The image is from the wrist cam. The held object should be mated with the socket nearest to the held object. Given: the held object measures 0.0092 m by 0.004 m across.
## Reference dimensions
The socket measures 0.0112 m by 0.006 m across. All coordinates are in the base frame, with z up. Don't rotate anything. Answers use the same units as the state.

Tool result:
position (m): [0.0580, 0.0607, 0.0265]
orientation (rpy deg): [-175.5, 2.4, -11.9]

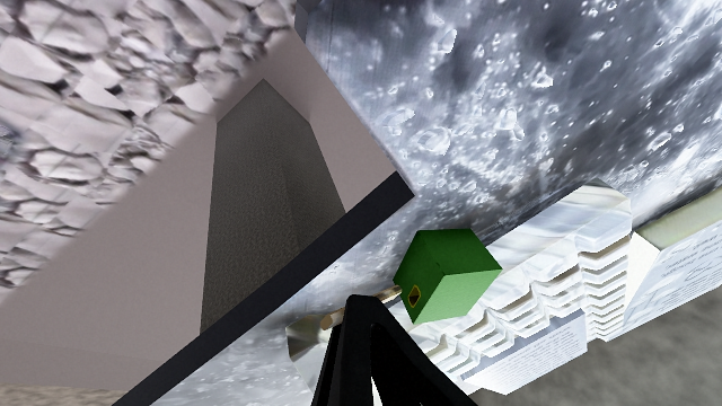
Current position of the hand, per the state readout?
[0.0580, 0.0607, 0.0265]

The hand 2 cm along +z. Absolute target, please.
[0.0580, 0.0607, 0.0465]
